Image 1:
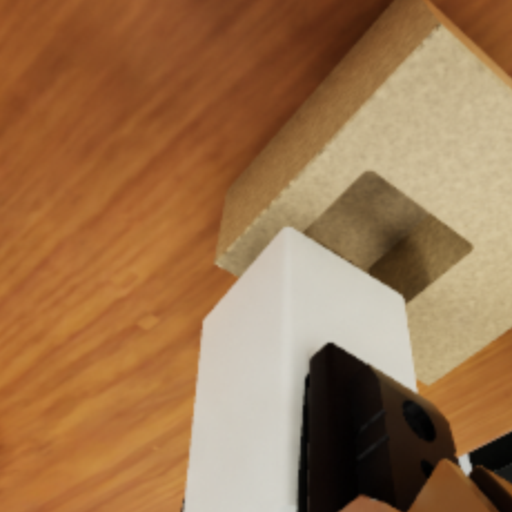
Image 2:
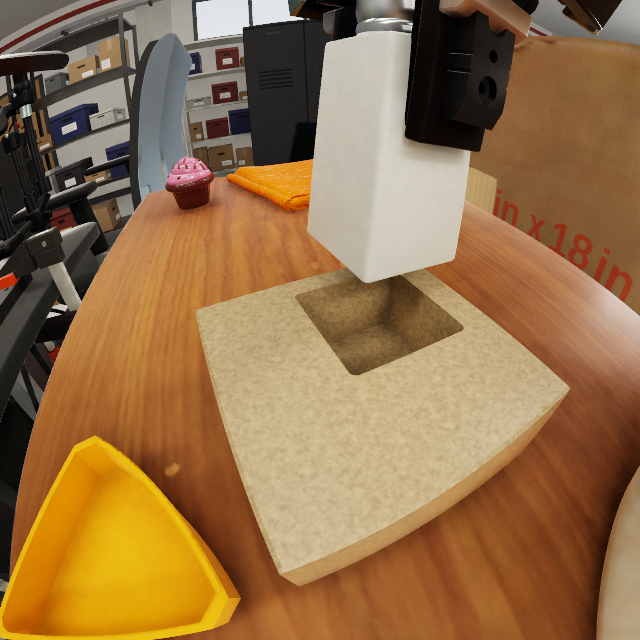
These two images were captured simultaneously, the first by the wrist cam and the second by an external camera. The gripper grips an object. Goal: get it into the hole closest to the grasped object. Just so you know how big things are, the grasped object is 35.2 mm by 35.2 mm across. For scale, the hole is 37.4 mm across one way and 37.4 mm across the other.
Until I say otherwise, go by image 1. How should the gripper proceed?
Swing the object's back end 4 degrees further from the camera, pivoting on its leading end. Roll it 2 degrees clockwise, as seen from its back end. Shift the object 18 mm to the right and 4 mm nearer to the camera. Then slide it straight in.
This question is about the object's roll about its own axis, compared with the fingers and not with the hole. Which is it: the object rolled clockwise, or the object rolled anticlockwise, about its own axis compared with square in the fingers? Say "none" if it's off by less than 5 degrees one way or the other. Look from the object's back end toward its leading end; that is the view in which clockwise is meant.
none
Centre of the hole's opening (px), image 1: (372, 256)
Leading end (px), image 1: (302, 308)
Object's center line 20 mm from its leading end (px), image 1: (303, 371)
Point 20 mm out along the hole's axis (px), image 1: (382, 313)
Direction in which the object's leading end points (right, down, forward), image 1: [-0.03, -0.50, 0.87]
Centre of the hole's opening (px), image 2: (377, 311)
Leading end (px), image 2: (379, 245)
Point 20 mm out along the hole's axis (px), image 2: (382, 248)
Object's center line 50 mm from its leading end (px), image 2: (397, 82)
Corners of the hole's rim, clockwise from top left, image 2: (293, 295), (392, 268), (466, 328), (352, 377)
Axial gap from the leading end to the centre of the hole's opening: 12 mm
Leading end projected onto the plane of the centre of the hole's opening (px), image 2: (377, 277)
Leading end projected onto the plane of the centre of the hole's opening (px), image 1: (301, 274)
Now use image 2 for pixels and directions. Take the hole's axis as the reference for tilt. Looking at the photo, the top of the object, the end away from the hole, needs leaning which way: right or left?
left
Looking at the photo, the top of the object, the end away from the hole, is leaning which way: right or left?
right
